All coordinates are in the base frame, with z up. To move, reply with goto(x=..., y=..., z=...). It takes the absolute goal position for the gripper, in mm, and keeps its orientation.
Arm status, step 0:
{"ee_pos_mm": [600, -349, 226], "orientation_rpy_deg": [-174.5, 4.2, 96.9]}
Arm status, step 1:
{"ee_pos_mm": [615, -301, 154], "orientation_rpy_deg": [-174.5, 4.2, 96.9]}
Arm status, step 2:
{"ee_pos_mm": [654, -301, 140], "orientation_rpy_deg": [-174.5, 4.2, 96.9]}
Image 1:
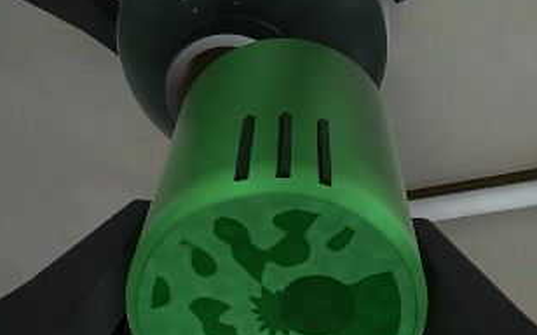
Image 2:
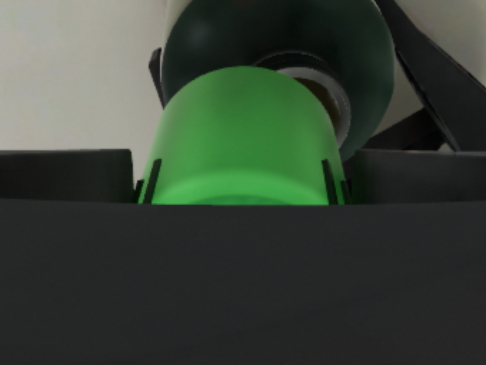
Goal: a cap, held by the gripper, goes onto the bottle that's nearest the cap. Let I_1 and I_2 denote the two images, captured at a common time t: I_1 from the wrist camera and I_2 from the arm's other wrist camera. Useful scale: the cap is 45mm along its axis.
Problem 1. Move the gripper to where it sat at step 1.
goto(x=615, y=-301, z=154)
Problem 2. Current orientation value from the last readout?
[-174.5, 4.2, 96.9]
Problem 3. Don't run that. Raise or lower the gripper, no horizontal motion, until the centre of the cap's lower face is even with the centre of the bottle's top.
goto(x=654, y=-301, z=128)
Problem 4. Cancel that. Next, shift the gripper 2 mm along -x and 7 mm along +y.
goto(x=652, y=-294, z=140)
